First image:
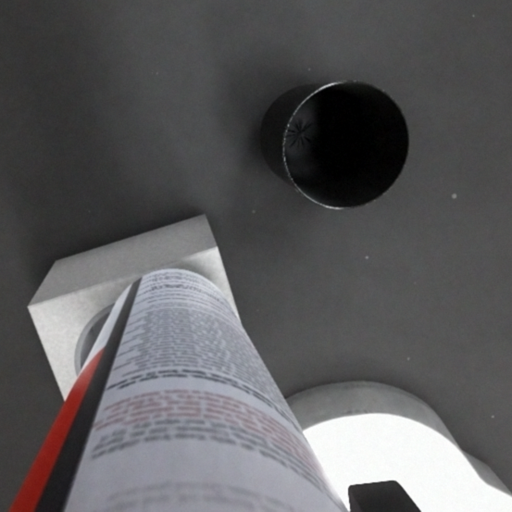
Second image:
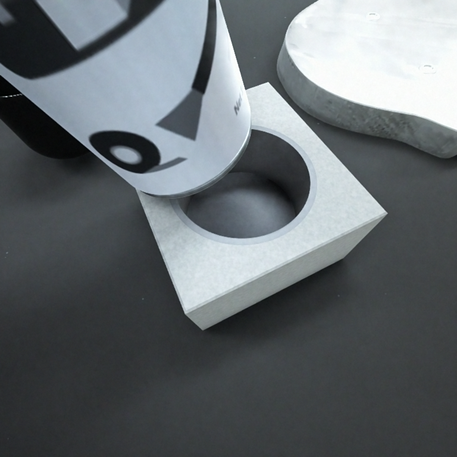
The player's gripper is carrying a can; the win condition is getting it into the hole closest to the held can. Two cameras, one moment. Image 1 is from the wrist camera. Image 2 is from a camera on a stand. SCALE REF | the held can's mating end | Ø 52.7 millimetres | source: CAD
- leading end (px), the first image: (172, 333)
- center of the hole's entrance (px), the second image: (241, 176)
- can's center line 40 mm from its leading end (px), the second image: (113, 28)
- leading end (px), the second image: (185, 139)
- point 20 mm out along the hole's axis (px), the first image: (139, 395)
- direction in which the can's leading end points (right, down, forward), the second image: [0.30, 0.38, 0.88]
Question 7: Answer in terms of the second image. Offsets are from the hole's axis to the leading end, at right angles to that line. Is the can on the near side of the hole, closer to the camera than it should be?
No
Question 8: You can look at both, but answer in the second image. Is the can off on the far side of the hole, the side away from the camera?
Yes
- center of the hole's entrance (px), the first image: (141, 359)
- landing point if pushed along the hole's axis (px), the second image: (189, 158)
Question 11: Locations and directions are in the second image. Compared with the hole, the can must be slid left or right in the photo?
Right
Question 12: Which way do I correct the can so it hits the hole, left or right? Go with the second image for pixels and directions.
right
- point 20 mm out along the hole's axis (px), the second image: (241, 138)
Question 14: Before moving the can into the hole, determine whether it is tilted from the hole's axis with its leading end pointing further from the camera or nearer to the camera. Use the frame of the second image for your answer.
further
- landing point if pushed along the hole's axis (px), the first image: (171, 318)
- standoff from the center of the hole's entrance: 10.5 mm
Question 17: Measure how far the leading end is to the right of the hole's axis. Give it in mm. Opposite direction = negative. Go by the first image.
12.9
